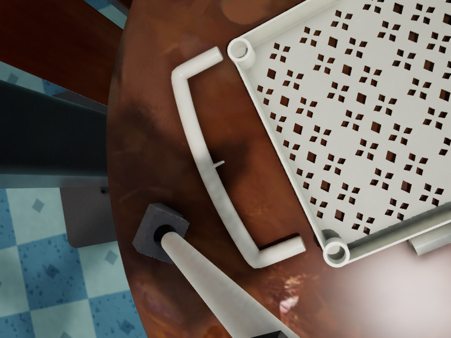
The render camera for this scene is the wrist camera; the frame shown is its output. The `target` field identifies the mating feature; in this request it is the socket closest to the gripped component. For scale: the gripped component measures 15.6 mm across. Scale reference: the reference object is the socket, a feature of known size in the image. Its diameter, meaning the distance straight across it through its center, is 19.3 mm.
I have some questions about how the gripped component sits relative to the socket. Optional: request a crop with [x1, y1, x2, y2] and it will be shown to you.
[110, 190, 210, 290]
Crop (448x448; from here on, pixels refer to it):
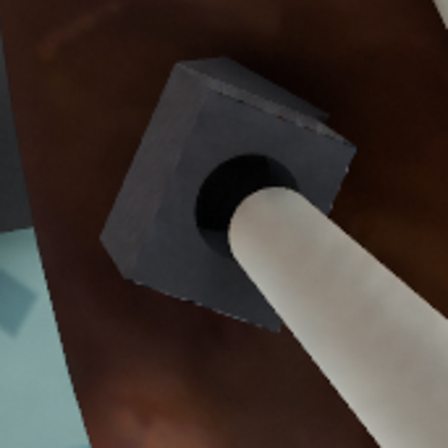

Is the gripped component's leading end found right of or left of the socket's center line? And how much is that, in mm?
Right, 2 mm

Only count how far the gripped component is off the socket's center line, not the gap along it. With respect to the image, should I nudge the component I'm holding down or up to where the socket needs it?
up

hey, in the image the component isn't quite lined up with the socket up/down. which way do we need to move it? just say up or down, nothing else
up

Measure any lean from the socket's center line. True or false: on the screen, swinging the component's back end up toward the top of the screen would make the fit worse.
True

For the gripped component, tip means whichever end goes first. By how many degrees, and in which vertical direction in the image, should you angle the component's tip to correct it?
3.7° up
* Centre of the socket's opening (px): (248, 207)
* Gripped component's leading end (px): (273, 232)
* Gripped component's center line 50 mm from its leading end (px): (327, 288)
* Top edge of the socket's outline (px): (248, 154)
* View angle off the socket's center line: 17.7°
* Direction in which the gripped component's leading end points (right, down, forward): [-0.28, 0.00, 0.96]
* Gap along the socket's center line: 10 mm
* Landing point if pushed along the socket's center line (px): (261, 219)
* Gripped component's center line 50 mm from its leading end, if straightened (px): (351, 307)
